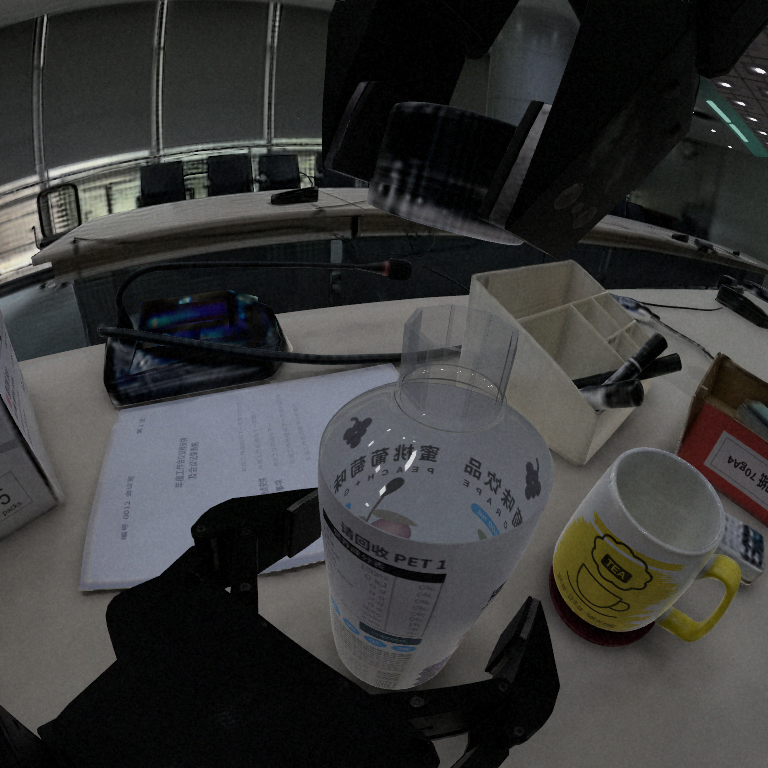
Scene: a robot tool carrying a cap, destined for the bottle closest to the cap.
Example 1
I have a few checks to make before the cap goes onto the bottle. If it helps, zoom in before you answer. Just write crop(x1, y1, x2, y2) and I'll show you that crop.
crop(220, 50, 600, 430)
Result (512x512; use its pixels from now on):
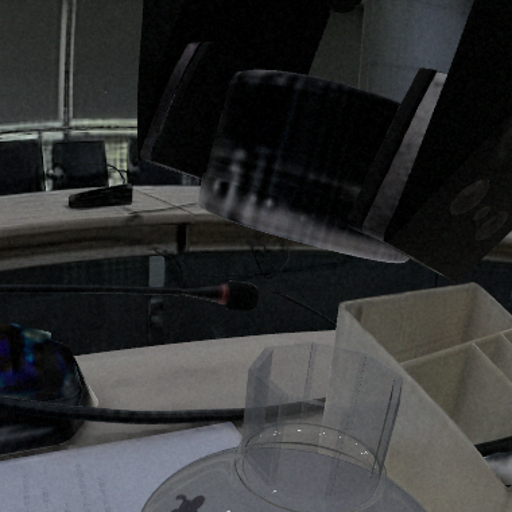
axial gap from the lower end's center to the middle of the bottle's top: 23.3 mm
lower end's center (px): (304, 226)
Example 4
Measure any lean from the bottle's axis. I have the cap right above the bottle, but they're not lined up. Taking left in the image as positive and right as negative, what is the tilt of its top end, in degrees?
-8.3°
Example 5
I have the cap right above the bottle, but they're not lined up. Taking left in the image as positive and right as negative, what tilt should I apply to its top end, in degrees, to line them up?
8.3°
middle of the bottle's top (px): (328, 372)
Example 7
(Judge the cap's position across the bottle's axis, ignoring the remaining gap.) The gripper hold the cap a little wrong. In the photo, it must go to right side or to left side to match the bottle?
Right side
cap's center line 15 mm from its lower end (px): (330, 130)
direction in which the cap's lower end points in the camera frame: [-0.21, 0.81, 0.55]
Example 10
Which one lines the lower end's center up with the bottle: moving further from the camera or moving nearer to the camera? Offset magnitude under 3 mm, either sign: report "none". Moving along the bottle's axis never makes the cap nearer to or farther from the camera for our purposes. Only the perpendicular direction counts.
none
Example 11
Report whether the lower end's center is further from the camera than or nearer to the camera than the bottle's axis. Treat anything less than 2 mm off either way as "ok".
ok
